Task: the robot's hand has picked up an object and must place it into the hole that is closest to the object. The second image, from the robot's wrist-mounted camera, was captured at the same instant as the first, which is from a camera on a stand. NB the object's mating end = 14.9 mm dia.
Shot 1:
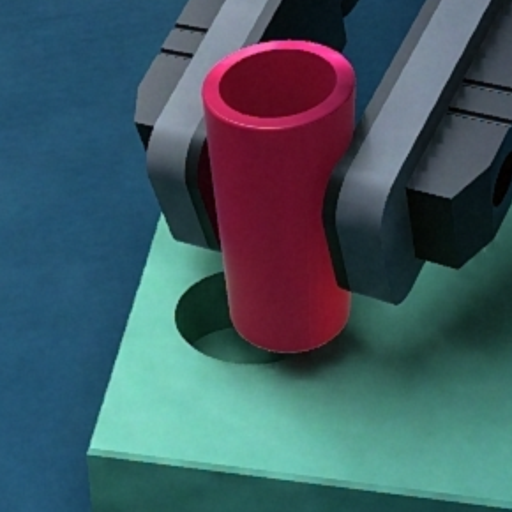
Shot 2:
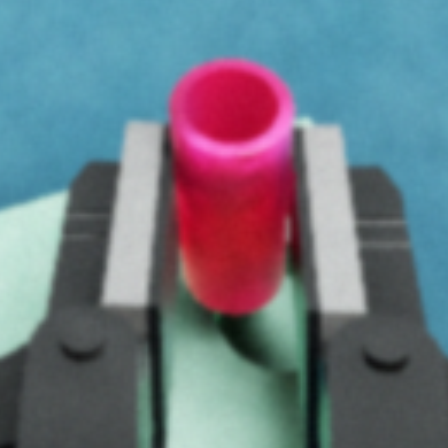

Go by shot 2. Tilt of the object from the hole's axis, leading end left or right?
left

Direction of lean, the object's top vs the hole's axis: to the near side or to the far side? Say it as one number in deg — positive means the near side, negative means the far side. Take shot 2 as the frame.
-6.1

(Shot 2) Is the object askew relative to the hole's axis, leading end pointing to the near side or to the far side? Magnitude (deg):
near side, 6.1°

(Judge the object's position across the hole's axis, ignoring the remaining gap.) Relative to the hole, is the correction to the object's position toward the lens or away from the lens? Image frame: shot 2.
Toward the lens

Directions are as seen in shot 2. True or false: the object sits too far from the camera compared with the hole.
True
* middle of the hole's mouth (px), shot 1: (249, 314)
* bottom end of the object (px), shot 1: (289, 314)
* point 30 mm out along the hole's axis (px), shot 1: (253, 119)
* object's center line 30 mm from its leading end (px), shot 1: (279, 123)
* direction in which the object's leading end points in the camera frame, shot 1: [0.23, 0.69, 0.69]
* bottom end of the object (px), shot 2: (233, 271)
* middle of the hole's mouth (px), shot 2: (281, 303)
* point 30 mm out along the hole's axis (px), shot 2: (278, 189)
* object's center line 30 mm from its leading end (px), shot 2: (231, 133)
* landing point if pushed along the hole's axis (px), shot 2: (234, 287)
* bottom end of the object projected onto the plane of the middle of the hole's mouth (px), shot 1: (288, 340)
